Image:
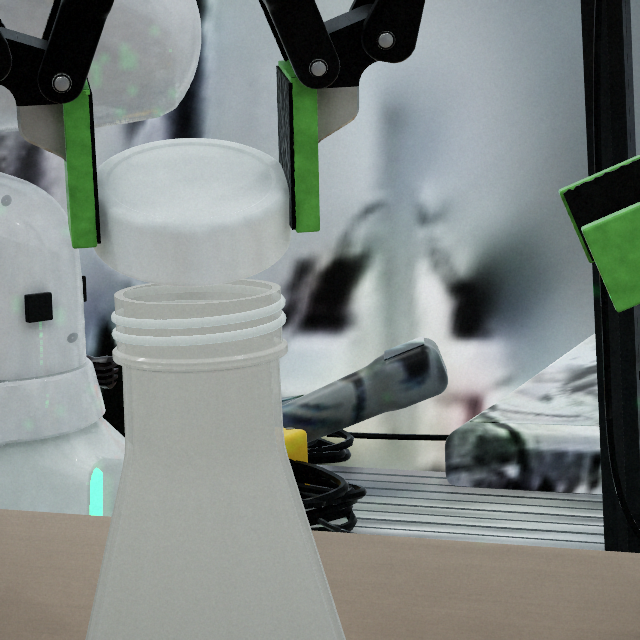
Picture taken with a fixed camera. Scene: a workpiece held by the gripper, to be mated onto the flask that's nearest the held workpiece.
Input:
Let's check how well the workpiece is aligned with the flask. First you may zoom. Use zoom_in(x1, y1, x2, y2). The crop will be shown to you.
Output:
zoom_in(10, 60, 330, 380)
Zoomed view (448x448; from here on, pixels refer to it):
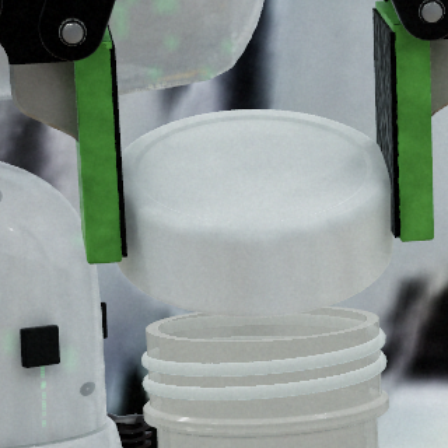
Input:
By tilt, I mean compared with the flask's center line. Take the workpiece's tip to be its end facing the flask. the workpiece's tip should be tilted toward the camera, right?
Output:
yes
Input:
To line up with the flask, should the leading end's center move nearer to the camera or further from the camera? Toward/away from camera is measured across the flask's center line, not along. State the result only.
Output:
nearer
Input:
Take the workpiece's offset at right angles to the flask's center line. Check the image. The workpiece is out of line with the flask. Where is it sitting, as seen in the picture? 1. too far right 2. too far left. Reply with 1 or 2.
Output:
2
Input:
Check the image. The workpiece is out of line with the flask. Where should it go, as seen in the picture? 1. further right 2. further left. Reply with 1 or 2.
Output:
1
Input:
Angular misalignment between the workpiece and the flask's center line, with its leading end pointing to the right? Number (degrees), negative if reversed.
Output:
-1
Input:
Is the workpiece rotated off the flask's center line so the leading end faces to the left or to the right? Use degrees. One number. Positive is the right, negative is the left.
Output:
-1
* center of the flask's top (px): (260, 322)
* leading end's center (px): (254, 251)
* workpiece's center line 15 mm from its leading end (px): (252, 183)
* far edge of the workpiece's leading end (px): (252, 188)
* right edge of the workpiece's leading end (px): (393, 248)
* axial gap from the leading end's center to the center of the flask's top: 13 mm
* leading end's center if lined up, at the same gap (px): (257, 254)
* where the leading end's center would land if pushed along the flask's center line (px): (257, 319)
